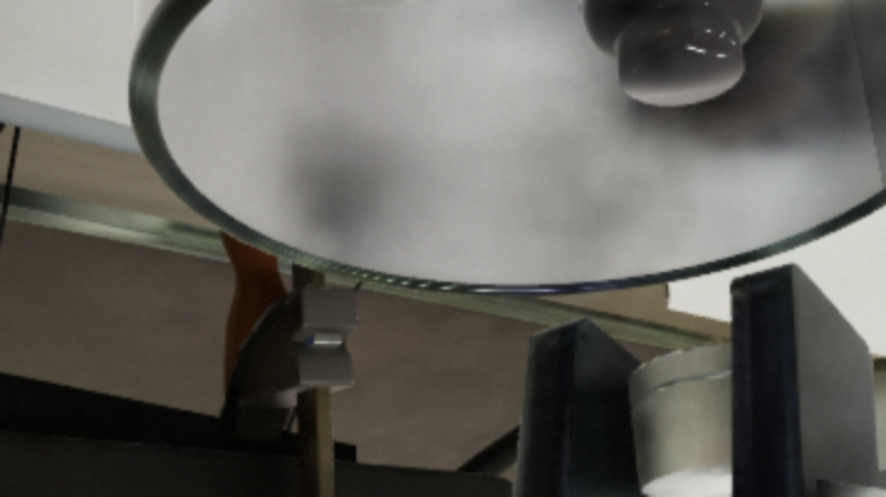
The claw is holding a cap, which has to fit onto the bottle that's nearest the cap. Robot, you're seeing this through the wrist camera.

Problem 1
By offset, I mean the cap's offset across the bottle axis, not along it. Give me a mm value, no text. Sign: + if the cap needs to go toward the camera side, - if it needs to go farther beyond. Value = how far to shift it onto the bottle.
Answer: 2.6

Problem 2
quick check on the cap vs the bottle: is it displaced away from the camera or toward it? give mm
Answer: away from the camera, 2.6 mm

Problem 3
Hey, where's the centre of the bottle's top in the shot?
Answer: (681, 73)

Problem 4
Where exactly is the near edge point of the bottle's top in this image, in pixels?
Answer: (677, 39)

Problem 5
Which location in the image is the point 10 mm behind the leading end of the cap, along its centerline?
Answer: (729, 455)

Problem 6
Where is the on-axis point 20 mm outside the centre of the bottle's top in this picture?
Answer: (699, 216)

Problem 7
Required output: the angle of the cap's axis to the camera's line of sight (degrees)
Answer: 73

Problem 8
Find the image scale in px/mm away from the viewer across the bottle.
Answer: 4.1

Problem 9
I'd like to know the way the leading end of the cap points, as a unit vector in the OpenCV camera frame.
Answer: [-0.08, -0.92, 0.39]

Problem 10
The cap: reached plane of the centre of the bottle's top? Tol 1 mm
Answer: No

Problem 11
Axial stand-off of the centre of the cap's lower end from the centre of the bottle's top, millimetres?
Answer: 39.0 mm

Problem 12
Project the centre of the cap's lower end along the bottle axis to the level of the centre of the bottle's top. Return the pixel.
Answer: (683, 84)

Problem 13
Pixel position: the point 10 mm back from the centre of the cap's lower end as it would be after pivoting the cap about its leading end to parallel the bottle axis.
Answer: (730, 455)

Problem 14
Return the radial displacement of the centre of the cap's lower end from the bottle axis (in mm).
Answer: 2.6
